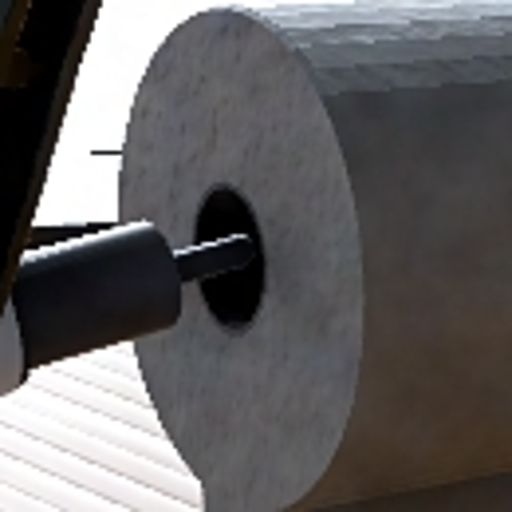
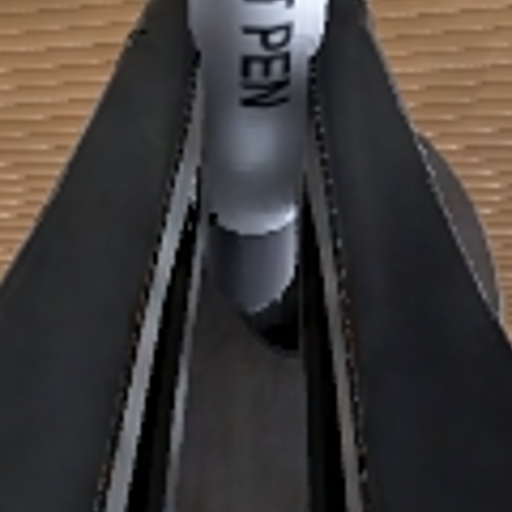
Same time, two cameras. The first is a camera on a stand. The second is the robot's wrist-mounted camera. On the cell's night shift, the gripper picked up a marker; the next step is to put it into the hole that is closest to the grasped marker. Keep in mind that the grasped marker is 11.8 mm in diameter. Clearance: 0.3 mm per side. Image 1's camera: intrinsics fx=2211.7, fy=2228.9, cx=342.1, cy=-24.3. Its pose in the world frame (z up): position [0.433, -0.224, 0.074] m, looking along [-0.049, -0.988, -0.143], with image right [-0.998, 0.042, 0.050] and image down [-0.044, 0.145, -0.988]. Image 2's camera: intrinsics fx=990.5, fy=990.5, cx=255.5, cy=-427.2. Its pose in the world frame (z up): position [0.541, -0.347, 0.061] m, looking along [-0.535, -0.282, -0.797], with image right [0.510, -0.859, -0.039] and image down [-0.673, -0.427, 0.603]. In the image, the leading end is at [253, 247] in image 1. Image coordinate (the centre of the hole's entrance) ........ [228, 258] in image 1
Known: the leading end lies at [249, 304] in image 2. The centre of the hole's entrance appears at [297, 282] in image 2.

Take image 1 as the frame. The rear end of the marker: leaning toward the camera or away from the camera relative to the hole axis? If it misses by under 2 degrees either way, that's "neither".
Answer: away
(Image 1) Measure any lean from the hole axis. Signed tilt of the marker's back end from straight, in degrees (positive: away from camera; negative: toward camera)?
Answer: +3.1°
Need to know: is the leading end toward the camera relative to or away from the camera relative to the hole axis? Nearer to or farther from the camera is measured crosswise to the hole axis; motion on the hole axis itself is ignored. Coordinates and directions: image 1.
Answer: toward
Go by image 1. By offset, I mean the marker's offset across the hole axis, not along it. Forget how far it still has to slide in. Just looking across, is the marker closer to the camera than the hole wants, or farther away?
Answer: closer
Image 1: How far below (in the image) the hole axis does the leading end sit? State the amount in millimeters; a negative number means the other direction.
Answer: -0.7
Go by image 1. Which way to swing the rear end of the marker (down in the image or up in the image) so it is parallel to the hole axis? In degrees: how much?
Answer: up, 8.3 degrees
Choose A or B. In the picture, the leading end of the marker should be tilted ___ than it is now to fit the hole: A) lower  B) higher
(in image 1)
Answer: A
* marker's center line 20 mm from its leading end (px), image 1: [42, 308]
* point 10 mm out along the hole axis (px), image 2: [300, 247]
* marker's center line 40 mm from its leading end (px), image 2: [259, 65]
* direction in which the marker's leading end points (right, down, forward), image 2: [-0.03, 0.88, 0.47]
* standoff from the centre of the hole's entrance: 0.6 mm
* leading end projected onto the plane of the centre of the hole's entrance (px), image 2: [249, 306]
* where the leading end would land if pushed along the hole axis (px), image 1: [258, 246]
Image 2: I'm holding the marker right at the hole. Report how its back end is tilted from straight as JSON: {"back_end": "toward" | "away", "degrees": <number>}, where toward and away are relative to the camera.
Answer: {"back_end": "away", "degrees": 8.9}
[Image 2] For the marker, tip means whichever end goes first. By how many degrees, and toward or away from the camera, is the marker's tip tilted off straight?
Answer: 8.9 degrees, toward the camera.
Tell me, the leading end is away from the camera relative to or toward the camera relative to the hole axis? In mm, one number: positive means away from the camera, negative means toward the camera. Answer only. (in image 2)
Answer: -2.7
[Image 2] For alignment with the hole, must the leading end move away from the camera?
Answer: yes
